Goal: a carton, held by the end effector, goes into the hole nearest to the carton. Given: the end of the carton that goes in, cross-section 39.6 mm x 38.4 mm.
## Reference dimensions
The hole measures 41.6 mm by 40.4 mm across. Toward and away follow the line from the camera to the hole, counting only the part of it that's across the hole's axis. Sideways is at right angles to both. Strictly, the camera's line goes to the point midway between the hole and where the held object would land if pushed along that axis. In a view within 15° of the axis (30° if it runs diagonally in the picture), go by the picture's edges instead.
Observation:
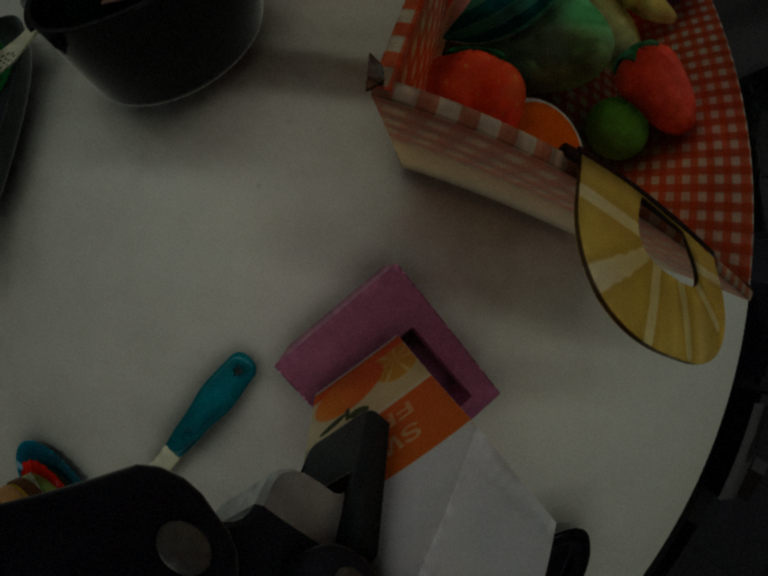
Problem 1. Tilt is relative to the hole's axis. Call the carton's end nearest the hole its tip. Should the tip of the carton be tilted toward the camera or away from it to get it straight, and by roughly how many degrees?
Away from the camera, 2°
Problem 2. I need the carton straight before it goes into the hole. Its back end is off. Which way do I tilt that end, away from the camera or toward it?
Toward the camera.
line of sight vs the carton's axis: 24 degrees
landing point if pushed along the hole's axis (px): [385, 398]
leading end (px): [386, 399]
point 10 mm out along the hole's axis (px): [409, 405]
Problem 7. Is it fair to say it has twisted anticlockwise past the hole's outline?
No
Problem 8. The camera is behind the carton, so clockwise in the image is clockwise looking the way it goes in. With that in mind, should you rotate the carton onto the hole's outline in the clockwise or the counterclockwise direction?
Rotate it in the counterclockwise direction.
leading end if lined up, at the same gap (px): [404, 397]
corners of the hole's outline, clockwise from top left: [330, 393], [412, 324], [471, 396], [395, 458]
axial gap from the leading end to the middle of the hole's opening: 1 mm
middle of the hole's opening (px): [404, 396]
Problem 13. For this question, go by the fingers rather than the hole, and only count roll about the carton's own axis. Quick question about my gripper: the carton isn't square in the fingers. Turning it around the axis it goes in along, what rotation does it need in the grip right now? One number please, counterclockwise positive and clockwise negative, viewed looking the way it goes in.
6°
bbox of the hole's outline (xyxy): [330, 324, 471, 458]
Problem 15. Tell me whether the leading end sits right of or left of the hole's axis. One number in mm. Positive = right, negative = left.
-7
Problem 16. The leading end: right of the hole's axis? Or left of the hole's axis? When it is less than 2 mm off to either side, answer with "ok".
left
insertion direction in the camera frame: [-0.13, -0.04, 0.99]
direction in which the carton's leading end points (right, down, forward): [-0.14, -0.07, 0.99]
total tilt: 2 degrees
